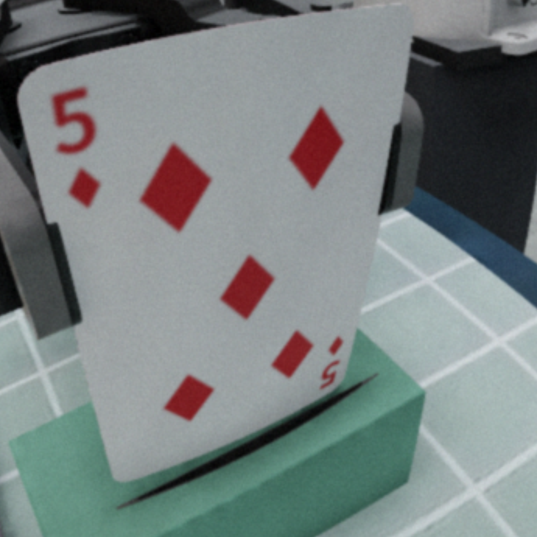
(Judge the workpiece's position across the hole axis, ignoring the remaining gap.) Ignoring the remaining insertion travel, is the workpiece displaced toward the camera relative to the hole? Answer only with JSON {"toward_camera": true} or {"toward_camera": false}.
{"toward_camera": false}

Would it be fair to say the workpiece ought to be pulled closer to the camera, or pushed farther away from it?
pulled

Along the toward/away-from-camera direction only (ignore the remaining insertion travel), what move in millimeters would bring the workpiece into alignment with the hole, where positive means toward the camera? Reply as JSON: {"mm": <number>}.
{"mm": 0.9}

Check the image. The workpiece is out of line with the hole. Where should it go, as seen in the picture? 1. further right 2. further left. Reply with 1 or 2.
1

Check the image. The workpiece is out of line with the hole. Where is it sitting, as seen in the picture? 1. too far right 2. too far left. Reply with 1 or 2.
2

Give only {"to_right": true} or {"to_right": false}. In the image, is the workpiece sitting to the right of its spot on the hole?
{"to_right": false}

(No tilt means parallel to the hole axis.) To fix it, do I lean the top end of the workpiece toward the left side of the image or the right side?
Left side

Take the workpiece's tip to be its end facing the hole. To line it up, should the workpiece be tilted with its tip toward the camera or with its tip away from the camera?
Tilt it 6° with its tip toward the camera.

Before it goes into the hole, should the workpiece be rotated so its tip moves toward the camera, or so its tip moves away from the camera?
It should be rotated so its tip moves toward the camera.

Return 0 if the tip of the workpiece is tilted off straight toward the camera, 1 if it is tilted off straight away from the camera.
1
